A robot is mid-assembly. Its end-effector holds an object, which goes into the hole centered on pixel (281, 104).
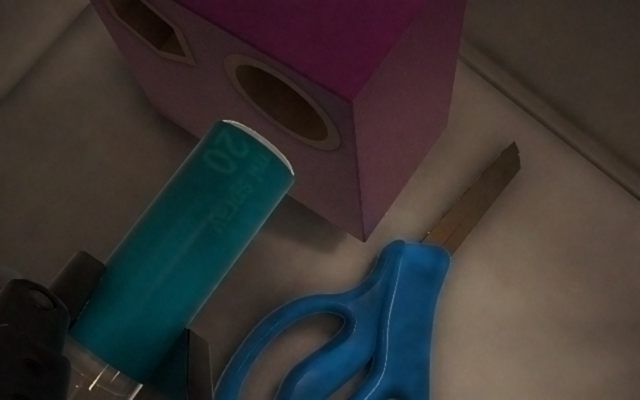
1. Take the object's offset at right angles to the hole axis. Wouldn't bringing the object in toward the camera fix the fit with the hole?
Yes

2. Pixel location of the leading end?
(259, 146)

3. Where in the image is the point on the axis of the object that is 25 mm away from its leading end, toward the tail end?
(195, 229)

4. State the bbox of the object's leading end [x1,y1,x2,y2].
[222, 115, 296, 175]

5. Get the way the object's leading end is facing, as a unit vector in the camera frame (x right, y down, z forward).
[0.57, -0.79, 0.23]

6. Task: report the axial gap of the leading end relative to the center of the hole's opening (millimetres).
6.6 mm

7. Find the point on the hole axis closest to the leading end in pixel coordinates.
(263, 126)

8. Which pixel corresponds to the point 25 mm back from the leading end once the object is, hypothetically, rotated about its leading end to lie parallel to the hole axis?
(195, 229)

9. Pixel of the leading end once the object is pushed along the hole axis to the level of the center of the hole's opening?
(275, 125)
